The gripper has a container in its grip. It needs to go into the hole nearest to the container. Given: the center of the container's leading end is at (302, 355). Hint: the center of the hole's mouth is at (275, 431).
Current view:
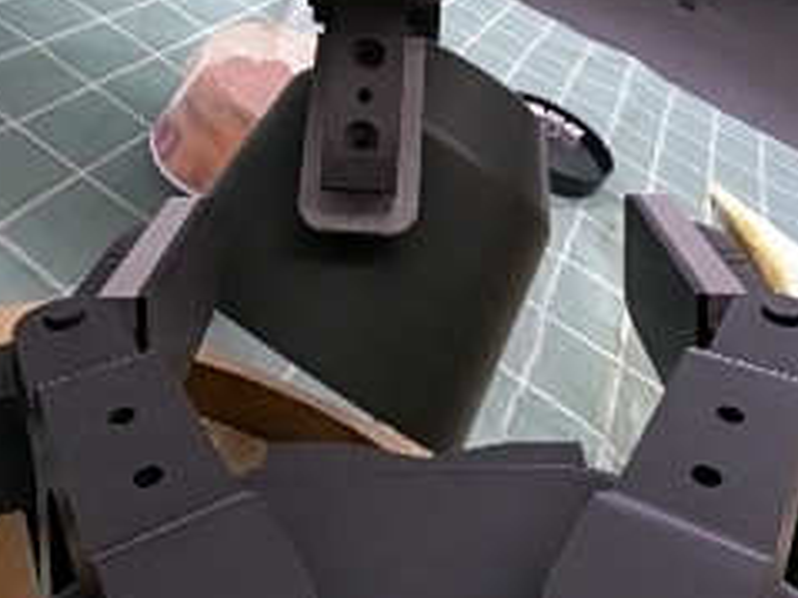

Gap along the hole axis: 15 mm
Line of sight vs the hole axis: 78°
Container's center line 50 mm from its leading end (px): (419, 153)

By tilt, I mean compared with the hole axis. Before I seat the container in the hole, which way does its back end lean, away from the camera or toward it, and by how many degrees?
Away from the camera, by 5 degrees.
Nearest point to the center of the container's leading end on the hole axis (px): (305, 356)
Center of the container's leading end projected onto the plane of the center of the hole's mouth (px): (273, 430)

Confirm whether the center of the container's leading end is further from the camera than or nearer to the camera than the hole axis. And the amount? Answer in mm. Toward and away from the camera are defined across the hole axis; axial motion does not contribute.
Unclear from this view: probably between 7 mm nearer and 5 mm further. A closer look or another angle would help.
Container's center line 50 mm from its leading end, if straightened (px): (390, 135)
